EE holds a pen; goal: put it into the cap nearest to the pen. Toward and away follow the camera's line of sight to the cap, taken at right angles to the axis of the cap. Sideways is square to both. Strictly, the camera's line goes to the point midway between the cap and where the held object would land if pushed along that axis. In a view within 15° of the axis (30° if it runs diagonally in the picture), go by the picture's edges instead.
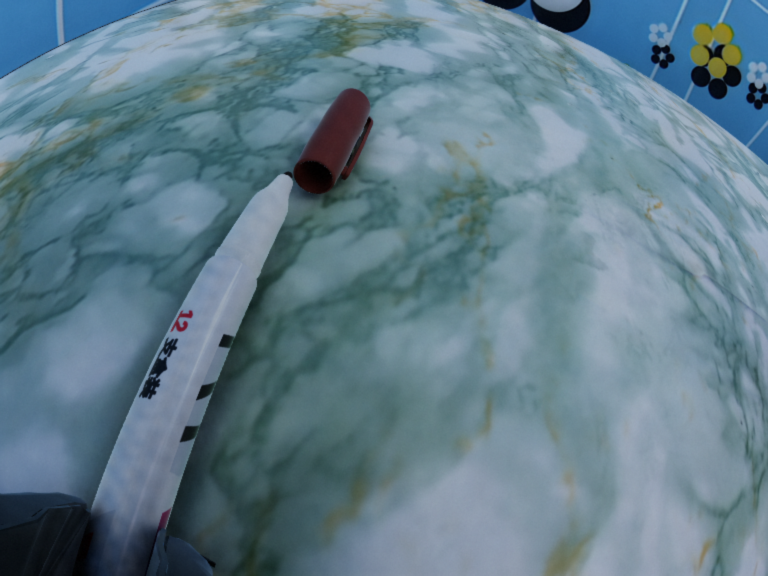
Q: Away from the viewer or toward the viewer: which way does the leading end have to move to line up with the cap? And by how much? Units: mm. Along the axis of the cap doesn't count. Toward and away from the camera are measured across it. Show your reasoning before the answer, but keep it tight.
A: Leading end at (289, 173), cap at (313, 177)
Gap along the axis ≈ 3.1 mm
Pushed straight in, it lands at (294, 165)
Its miss has a component of 1.0 px toward the viewer
Scale that way ≈ 3.17 px/mm
Offset = 1.0 / 3.17 = 0.3 mm
Answer: 0.3 mm away

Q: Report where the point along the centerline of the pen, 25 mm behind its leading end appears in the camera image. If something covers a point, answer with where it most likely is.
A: (247, 245)

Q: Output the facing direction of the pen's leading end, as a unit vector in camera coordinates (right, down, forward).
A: [0.15, -0.75, 0.65]

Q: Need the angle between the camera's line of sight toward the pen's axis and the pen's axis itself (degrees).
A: 39

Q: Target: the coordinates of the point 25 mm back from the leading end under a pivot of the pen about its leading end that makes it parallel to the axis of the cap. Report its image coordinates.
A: (246, 249)
